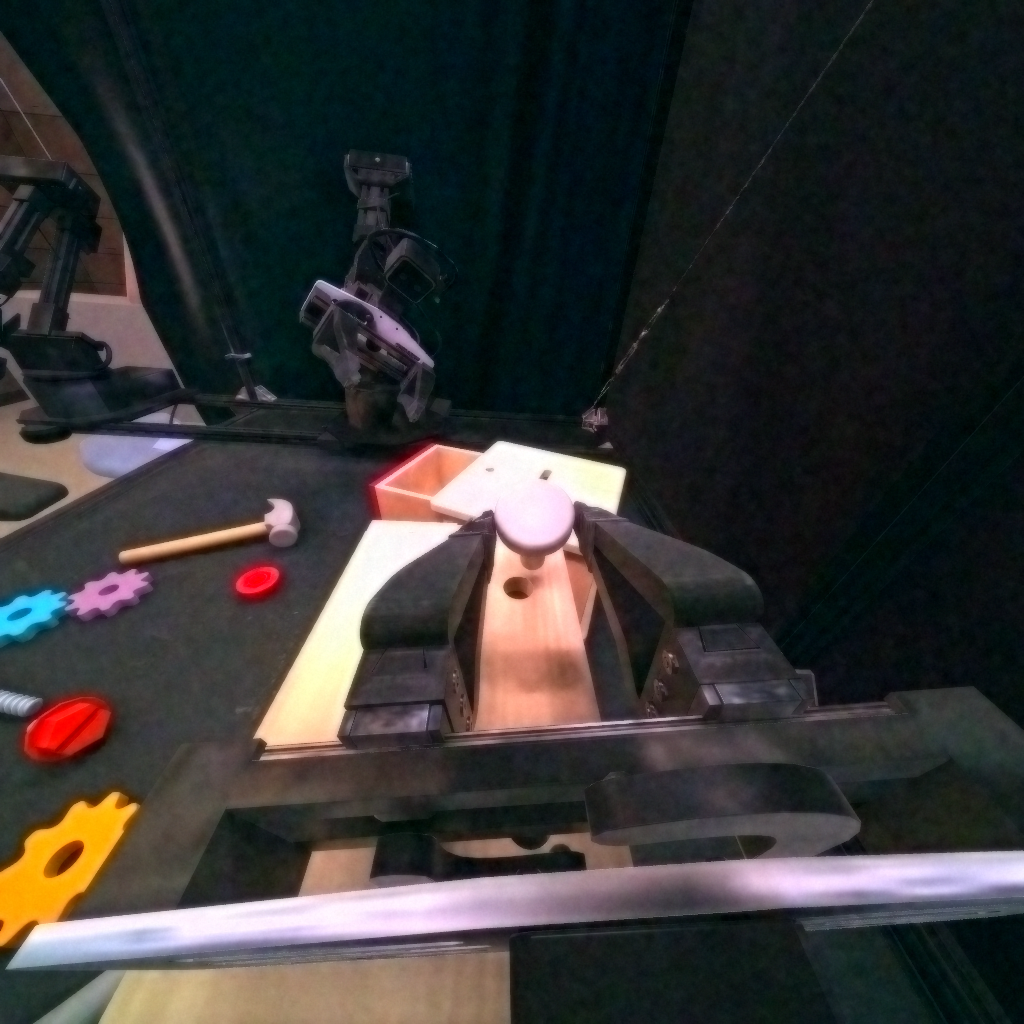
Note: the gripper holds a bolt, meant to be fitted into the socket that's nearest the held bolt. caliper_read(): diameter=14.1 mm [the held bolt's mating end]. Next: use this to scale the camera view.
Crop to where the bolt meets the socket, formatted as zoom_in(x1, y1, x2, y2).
zoom_in(450, 440, 620, 610)
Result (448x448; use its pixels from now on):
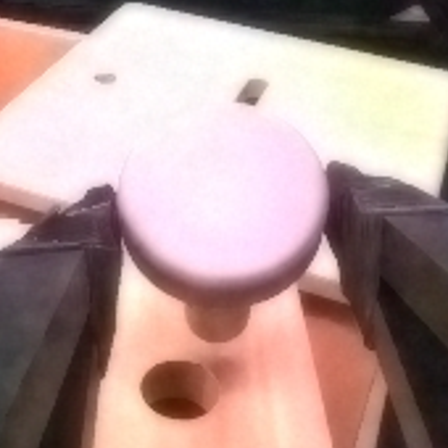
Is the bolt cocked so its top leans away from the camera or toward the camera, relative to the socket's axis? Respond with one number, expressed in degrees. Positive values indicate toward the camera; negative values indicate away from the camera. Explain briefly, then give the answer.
If it were straight, the bolt would be seen about 48° from end-on
It's seen about 21° from end-on
Its top leans 48 - 21 = 27° toward the camera, so its leading end points away from the camera
=> 27
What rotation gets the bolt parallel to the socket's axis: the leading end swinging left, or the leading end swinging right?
left
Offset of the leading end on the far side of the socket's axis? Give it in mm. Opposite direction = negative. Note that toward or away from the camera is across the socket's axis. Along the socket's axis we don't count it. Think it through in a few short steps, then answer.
Leading end at (216, 312), socket at (180, 388)
Gap along the axis ≈ 10.7 mm
Pushed straight in, it lands at (211, 349)
Its miss has a component of 43.5 px away from the camera
Scale that way ≈ 3.42 px/mm
Offset = 43.5 / 3.42 = 12.7 mm
=> 12.7
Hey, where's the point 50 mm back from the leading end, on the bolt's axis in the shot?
(221, 202)
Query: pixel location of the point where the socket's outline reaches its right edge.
(219, 394)
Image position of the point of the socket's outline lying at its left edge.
(140, 383)
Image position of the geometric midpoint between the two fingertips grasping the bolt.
(219, 189)
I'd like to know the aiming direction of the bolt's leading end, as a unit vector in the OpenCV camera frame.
[0.04, 0.48, 0.88]
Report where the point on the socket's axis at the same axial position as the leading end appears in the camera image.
(184, 351)
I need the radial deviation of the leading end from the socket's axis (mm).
13.9 mm
